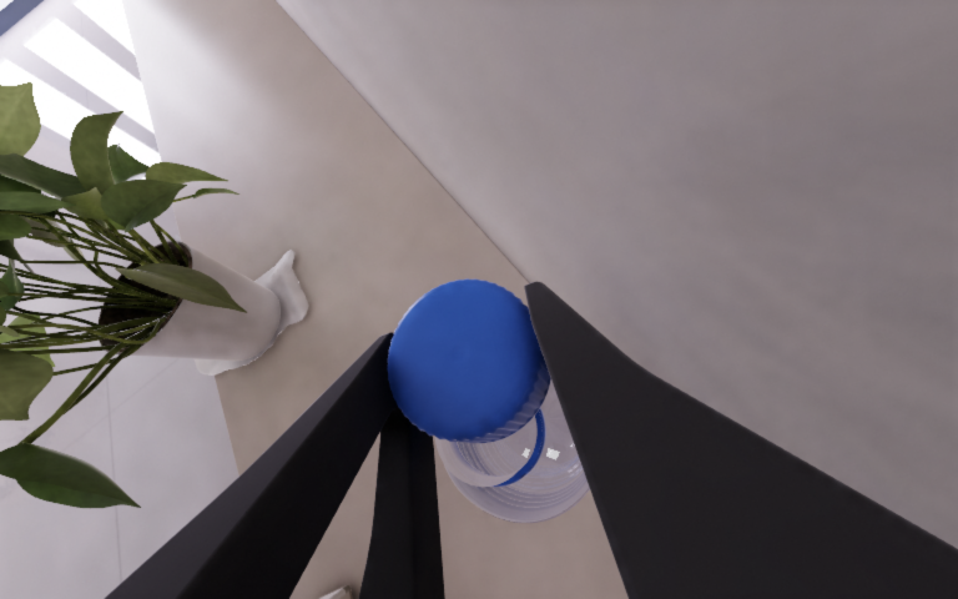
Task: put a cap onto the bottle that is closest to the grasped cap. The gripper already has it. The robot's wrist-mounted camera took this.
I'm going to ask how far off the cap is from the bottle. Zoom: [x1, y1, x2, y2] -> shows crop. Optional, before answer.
[360, 190, 680, 510]
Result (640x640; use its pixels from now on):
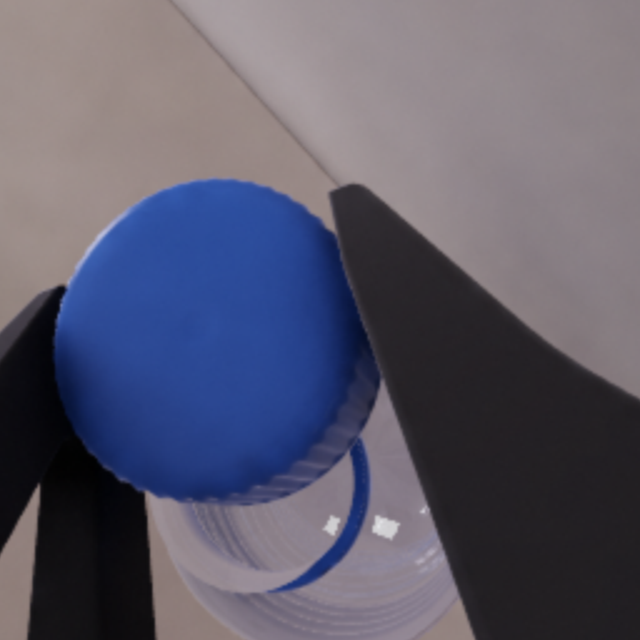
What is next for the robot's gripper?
Tilt the cap's tail end 3° toward the bottom of the picture, pivoting on its leading end. Shift the cap 5.1 mm left and 13.2 mm toward the bottom of the picture. Then slide it straight on.
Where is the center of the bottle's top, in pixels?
[242, 478]
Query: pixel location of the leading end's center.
[238, 349]
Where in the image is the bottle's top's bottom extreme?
[242, 594]
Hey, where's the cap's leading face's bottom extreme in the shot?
[236, 505]
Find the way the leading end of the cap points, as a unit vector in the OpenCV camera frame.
[0.30, 0.37, 0.88]
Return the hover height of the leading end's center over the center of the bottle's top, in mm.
19.7 mm
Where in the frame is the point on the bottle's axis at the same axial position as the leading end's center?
[188, 486]
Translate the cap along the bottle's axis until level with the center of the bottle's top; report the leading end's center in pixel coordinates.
[279, 370]
